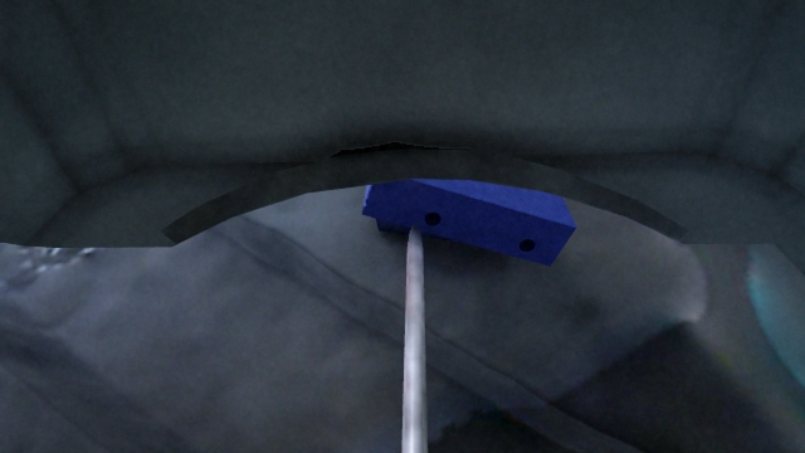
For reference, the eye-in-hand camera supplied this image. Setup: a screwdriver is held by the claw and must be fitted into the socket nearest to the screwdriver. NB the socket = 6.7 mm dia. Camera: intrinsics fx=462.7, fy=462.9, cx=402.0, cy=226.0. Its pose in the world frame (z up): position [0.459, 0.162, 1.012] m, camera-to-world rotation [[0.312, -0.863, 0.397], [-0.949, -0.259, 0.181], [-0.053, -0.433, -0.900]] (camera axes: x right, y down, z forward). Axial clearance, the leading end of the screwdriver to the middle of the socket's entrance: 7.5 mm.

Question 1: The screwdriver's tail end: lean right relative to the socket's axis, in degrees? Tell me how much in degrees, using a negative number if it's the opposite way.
+0.6

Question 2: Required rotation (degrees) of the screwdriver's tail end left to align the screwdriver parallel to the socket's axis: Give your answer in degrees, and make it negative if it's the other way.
+0.6

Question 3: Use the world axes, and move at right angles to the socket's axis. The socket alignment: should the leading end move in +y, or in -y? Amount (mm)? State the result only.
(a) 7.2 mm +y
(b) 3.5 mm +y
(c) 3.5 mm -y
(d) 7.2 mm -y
d

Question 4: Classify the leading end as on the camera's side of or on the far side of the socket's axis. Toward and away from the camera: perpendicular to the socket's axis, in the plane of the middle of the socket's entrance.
camera's side

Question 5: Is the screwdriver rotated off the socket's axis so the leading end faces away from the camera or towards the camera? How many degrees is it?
3.6° away

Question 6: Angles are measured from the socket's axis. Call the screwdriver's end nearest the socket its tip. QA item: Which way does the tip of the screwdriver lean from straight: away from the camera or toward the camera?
The tip leans 3.6° away from the camera.

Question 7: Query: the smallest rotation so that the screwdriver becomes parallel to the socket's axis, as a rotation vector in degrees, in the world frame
[1, -4, 0]

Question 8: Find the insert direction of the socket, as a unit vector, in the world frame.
[0.84, 0.27, -0.48]

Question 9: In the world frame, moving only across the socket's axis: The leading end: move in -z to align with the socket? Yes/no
yes

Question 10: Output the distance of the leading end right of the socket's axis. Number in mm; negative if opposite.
-7.1

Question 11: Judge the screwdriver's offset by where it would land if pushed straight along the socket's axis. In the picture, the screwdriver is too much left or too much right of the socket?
Too much left
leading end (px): [415, 224]
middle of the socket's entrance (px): [432, 219]
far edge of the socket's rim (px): [432, 225]
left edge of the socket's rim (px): [424, 219]
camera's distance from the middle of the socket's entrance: 18.9 cm
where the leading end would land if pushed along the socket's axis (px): [415, 214]
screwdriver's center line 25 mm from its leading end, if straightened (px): [414, 266]
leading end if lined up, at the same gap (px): [433, 229]
